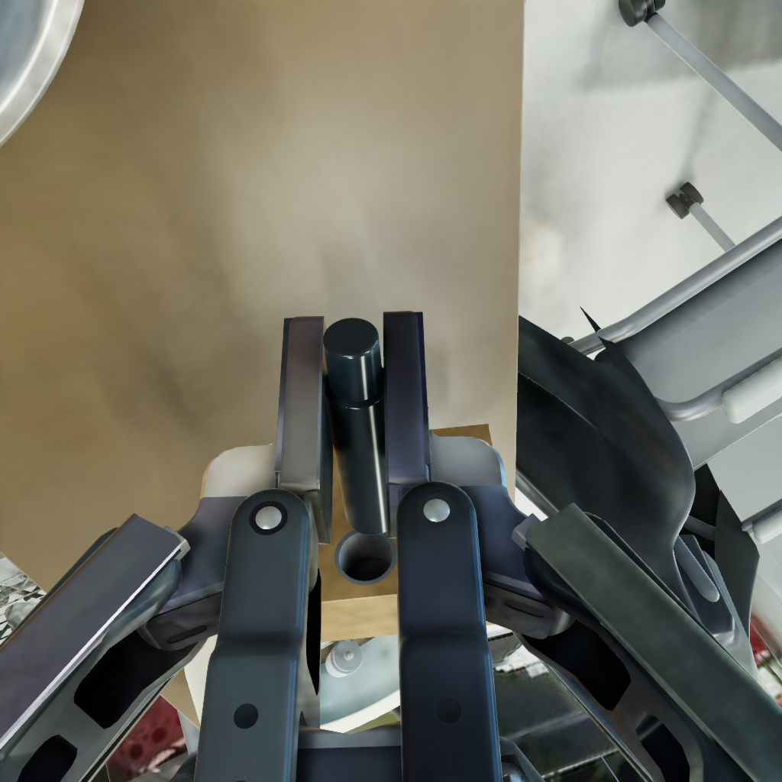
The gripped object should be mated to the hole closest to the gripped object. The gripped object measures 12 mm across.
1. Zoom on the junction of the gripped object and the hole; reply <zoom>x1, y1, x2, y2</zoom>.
<zoom>240, 370, 550, 680</zoom>
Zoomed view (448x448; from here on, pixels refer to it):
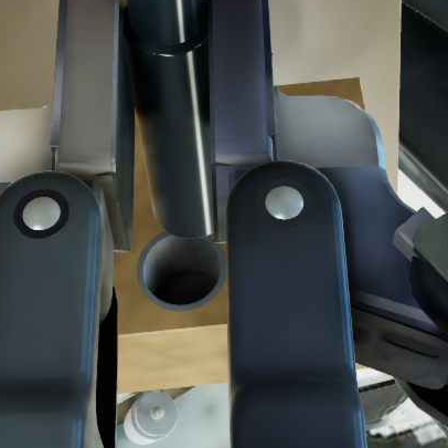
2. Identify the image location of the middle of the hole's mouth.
(181, 268)
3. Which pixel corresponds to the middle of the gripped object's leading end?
(192, 205)
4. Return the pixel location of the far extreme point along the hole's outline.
(175, 234)
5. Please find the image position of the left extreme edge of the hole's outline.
(143, 275)
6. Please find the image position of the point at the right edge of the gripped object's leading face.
(231, 198)
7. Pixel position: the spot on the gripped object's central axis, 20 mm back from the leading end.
(182, 125)
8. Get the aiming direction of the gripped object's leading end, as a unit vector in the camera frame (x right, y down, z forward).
[0.05, 0.65, 0.75]
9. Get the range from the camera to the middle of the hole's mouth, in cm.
21.4 cm
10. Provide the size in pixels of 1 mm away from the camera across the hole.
5.3
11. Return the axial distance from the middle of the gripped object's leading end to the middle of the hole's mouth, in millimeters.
30.5 mm
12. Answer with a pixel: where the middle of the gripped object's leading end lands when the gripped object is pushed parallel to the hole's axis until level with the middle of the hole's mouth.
(206, 292)
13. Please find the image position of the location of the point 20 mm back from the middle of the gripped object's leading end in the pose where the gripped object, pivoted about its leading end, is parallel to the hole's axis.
(181, 133)
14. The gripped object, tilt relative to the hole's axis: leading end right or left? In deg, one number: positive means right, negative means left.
-1.1
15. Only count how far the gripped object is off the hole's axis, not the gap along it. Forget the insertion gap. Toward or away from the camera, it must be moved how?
Away from the camera
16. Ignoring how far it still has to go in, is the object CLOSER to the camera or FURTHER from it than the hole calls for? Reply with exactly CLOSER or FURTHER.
CLOSER
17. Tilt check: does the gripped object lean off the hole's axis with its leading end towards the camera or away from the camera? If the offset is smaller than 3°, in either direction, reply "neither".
Towards
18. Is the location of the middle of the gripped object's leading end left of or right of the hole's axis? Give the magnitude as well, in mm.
Right, 3.5 mm
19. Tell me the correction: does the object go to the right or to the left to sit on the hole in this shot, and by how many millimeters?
To the left, 3.5 millimeters
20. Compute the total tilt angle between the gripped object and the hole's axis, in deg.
3.8°
